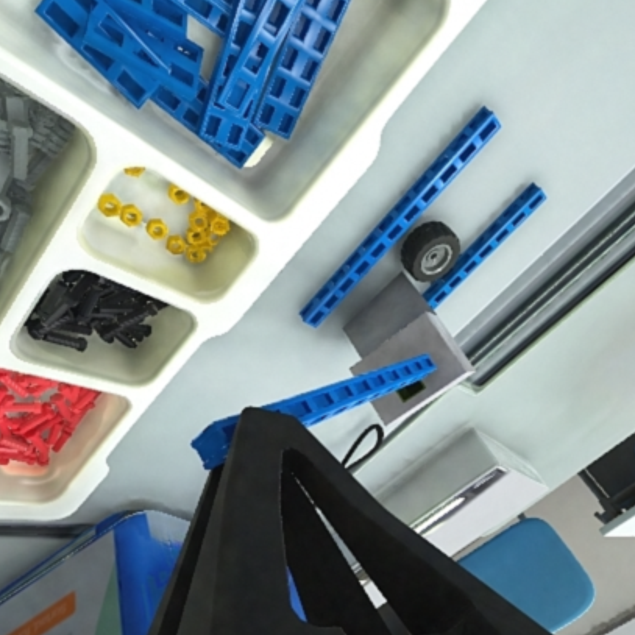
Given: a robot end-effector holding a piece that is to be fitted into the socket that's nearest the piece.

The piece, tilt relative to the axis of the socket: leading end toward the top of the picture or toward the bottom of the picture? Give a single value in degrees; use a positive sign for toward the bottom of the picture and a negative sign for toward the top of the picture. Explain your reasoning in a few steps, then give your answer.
Leading end at (423,366)
50 mm back along its center line: (371,386)
If it were straight, that would be at (387,368)
The difference has a component of 15.9 px toward the bottom of the picture
At about 2.85 px/mm, that's 15.9 / 2.85 = 5.6 mm
Its back end leans asin(5.6 / 50) = 6° that way, so its leading end points toward the top of the picture
Answer: -6
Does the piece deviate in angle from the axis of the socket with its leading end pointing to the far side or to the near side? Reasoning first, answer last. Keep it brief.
If it were straight, the piece would be seen about 15° from end-on
It's seen about 23° from end-on
Its back end leans 23 - 15 = 8° to the far side, so its leading end points to the near side
Answer: Near side
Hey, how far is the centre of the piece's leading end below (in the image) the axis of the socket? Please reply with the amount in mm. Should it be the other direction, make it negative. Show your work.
Leading end at (423,366), socket at (408,385)
Gap along the axis ≈ 11.4 mm
Pushed straight in, it lands at (430,366)
Its miss has a component of 17.1 px toward the top of the picture
Scale that way ≈ 2.14 px/mm
Offset = 17.1 / 2.14 = 8.0 mm
Answer: -8.0
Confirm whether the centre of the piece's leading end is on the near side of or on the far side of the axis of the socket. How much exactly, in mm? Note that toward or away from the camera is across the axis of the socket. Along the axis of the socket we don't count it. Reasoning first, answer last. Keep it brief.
Leading end at (423,366), socket at (408,385)
Gap along the axis ≈ 11.4 mm
Pushed straight in, it lands at (430,366)
Its miss has a component of 23.9 px to the near side
Scale that way ≈ 2.08 px/mm
Offset = 23.9 / 2.08 = 11.5 mm
Answer: Near side, 11.5 mm
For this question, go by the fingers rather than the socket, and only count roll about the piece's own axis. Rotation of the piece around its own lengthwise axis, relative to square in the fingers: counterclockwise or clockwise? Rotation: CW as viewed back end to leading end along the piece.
Clockwise
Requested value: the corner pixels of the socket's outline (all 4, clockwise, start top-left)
(393,384), (412,370), (423,387), (404,401)
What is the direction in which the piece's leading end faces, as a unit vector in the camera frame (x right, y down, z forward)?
[0.50, -0.19, 0.84]
